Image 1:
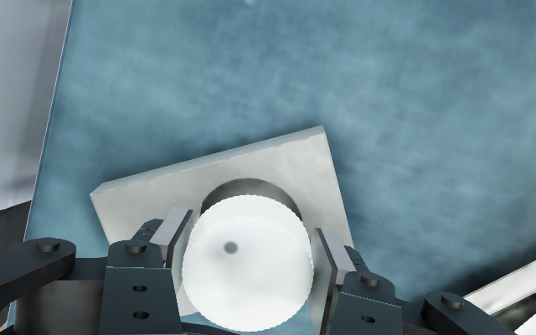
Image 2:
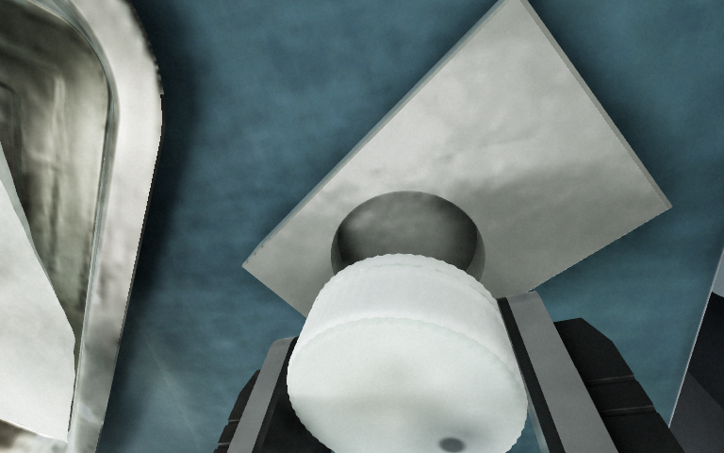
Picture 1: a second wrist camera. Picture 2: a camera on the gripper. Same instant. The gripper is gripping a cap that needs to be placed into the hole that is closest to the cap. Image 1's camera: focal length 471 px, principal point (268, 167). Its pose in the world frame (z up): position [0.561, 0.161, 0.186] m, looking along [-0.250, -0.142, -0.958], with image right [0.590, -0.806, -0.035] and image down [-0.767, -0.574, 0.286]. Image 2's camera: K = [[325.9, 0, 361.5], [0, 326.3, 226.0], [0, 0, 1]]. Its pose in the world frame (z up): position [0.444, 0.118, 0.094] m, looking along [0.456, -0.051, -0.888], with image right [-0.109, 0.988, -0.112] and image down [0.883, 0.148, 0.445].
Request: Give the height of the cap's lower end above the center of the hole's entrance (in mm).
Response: 23
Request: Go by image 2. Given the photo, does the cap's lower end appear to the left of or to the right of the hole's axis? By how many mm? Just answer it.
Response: 0 mm
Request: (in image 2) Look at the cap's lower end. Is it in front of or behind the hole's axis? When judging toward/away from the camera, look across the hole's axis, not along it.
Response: behind
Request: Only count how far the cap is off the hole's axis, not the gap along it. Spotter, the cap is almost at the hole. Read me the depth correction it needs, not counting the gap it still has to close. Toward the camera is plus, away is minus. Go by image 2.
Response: +3 mm
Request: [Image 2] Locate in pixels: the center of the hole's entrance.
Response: (405, 262)
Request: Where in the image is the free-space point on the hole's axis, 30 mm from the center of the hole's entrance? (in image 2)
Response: (406, 347)
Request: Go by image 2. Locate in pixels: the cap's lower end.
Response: (404, 334)
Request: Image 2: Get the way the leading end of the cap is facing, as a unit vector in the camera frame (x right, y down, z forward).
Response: [0.16, -0.44, 0.88]
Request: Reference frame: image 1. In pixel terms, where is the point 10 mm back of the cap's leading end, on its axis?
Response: (248, 264)
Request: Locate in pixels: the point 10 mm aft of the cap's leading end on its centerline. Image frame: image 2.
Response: (401, 372)
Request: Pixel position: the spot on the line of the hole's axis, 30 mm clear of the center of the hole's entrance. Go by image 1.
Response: (242, 266)
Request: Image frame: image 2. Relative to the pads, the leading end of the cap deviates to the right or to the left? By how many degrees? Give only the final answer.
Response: 1 deg right
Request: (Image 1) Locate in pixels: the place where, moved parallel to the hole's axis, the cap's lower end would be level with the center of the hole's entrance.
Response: (253, 222)
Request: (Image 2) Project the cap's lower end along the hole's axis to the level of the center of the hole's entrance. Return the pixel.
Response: (404, 272)
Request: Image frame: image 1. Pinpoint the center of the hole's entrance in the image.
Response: (249, 229)
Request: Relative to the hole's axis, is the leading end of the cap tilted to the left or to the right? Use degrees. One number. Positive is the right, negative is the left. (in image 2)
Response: 3
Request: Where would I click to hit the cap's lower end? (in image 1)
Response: (249, 249)
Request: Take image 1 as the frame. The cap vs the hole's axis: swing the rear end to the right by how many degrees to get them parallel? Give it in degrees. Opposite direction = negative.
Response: -3
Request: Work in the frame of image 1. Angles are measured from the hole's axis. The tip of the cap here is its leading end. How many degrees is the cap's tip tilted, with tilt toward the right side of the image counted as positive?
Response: -3°
